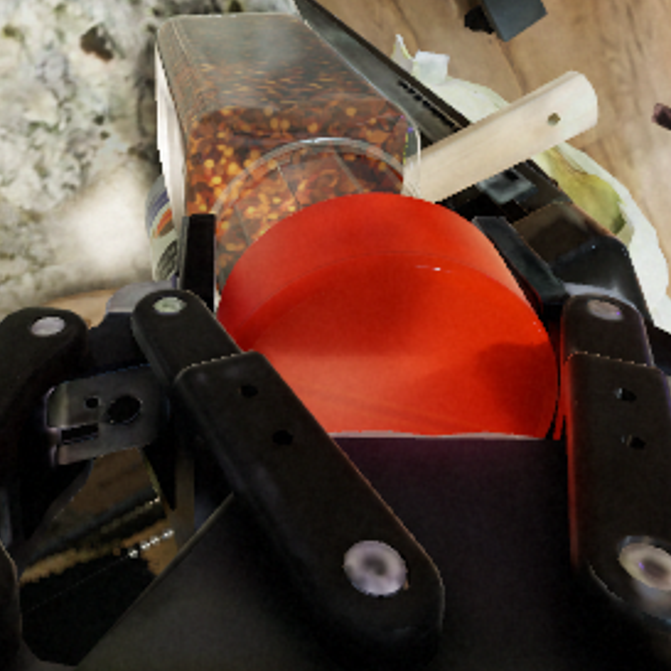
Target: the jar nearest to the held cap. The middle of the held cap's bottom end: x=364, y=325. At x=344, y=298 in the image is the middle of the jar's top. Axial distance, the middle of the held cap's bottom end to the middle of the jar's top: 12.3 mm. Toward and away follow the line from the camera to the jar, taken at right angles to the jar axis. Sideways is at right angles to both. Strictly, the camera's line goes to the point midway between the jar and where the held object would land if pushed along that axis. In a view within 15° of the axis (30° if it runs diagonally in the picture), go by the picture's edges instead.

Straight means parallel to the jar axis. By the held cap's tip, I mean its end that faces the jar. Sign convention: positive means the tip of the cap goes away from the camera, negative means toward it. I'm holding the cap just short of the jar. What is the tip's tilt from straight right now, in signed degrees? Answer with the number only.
5.1

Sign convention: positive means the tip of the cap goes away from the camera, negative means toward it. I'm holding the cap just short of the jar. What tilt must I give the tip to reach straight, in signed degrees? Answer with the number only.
-5.1

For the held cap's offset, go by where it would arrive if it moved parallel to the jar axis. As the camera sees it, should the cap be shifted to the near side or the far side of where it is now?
the far side

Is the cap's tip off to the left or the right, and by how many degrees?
The right, 8.7°

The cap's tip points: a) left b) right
b
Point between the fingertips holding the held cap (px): x=337, y=249
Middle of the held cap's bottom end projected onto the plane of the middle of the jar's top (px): x=344, y=288
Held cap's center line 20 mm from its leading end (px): x=384, y=401
